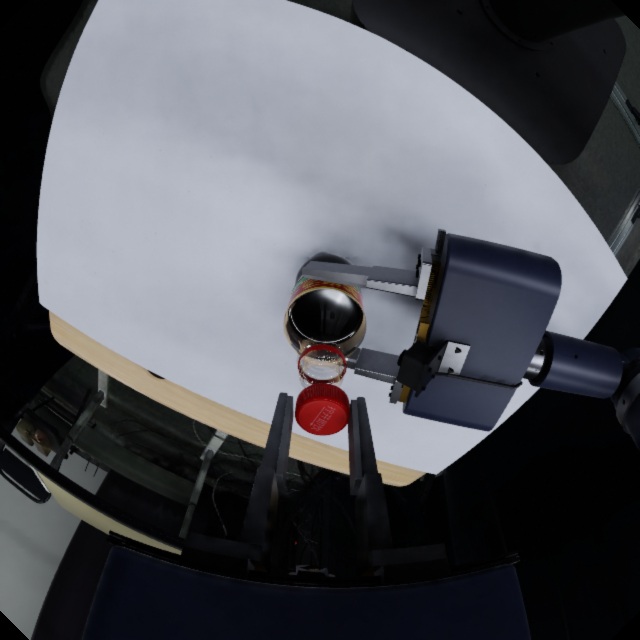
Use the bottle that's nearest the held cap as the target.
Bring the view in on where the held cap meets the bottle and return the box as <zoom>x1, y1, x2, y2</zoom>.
<zoom>270, 350, 370, 450</zoom>
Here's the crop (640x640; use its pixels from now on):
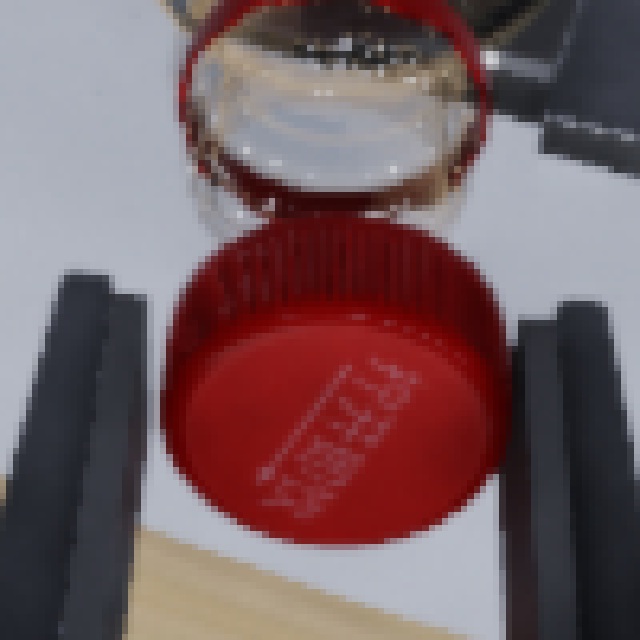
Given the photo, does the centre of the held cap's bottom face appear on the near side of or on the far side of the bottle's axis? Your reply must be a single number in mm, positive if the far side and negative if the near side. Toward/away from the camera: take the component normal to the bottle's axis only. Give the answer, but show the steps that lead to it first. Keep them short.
Leading end at [338, 342], bottle at [328, 195]
Gap along the axis ≈ 13.1 mm
Pushed straight on, it lands at [344, 241]
Its miss has a component of 44.4 px to the far side
Scale that way ≈ 7.83 px/mm
Offset = 44.4 / 7.83 = 5.7 mm
Final answer: 5.7
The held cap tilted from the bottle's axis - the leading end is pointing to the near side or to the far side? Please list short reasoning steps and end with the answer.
Leading end at [338, 342]
10 mm back along its center line: [335, 419]
If it were straight, that would be at [333, 428]
The difference has a component of 8.5 px to the near side
At about 7.6 px/mm, that's 8.5 / 7.6 = 1.1 mm
Its rear end leans asin(1.1 / 10) = 6° that way, so its leading end points to the far side
Final answer: far side
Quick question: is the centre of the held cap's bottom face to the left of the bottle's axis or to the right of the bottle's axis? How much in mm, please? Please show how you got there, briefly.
Leading end at [338, 342], bottle at [328, 195]
Gap along the axis ≈ 13.1 mm
Pushed straight on, it lands at [344, 241]
Its miss has a component of 18.8 px right
Scale that way ≈ 10.84 px/mm
Offset = 18.8 / 10.84 = 1.7 mm
Final answer: right, 1.7 mm
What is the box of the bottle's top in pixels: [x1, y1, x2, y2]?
[190, 90, 464, 290]
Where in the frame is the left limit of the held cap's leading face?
[169, 332]
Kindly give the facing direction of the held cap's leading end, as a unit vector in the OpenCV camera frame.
[0.03, -0.42, 0.91]
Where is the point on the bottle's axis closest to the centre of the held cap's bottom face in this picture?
[321, 297]
